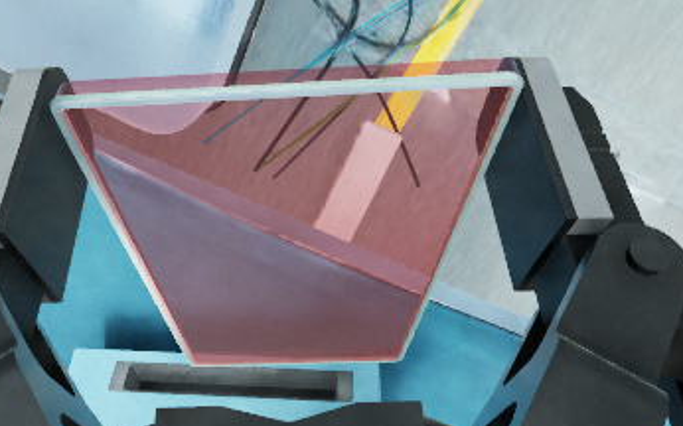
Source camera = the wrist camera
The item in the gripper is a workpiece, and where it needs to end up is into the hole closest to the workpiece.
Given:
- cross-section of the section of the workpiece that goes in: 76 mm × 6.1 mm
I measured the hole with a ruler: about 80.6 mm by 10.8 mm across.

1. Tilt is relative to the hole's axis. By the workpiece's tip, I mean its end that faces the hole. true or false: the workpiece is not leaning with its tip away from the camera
false
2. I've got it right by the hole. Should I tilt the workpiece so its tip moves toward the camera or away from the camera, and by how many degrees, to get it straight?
Tip toward the camera, 3°
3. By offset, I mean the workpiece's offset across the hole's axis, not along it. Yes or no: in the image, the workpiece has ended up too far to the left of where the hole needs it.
No
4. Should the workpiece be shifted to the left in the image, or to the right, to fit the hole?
It should be shifted to the left.
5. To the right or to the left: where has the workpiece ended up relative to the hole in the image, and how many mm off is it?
To the right, 25 mm
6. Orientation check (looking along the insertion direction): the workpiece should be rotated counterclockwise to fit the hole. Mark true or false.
False
